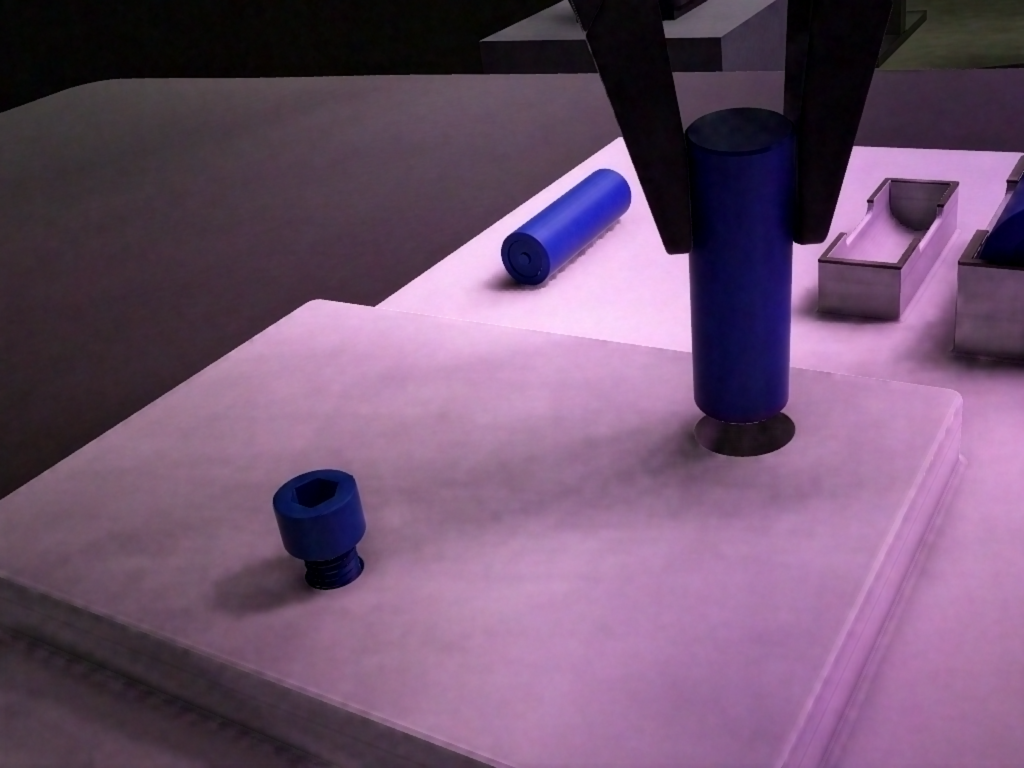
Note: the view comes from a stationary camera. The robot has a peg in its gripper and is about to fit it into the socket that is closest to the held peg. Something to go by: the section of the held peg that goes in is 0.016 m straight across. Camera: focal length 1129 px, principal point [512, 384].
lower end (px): [740, 396]
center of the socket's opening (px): [744, 429]
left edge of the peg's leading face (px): [693, 397]
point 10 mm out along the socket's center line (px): [741, 378]
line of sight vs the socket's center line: 58°
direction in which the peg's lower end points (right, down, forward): [0.13, 0.80, 0.59]
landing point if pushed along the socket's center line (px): [742, 422]
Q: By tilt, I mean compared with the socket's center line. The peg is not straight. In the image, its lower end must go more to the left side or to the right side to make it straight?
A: right
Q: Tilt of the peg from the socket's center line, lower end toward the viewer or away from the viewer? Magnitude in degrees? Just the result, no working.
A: away, 8°
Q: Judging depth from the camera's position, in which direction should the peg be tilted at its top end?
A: Away from the camera's position
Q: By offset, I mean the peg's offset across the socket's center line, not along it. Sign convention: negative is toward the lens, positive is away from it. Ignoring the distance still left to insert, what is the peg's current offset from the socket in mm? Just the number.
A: 2
